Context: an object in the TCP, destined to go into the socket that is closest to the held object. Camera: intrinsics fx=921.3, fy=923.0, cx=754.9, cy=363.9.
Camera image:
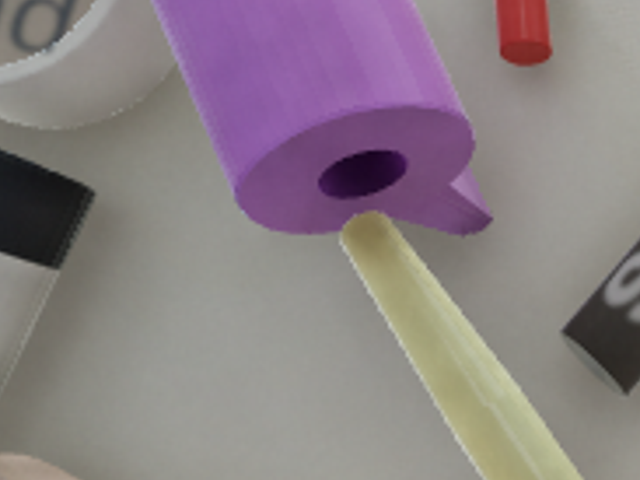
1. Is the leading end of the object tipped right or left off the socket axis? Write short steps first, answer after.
Leading end at [359, 223]
30 mm back along its center line: [483, 398]
If it were straight, that would be at [445, 419]
The difference has a component of 42.5 px right
At about 7.83 px/mm, that's 42.5 / 7.83 = 5.4 mm
Its rear end leans asin(5.4 / 30) = 10° that way, so its leading end points left
Answer: left
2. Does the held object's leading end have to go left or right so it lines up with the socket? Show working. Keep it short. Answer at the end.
Leading end at [359, 223], socket at [363, 174]
Gap along the axis ≈ 5.5 mm
Pushed straight in, it lands at [344, 188]
Its miss has a component of 23.5 px left
Scale that way ≈ 7.66 px/mm
Offset = 23.5 / 7.66 = 3.1 mm
Answer: right
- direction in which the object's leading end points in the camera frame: [-0.59, -0.80, 0.09]
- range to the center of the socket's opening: 14.0 cm
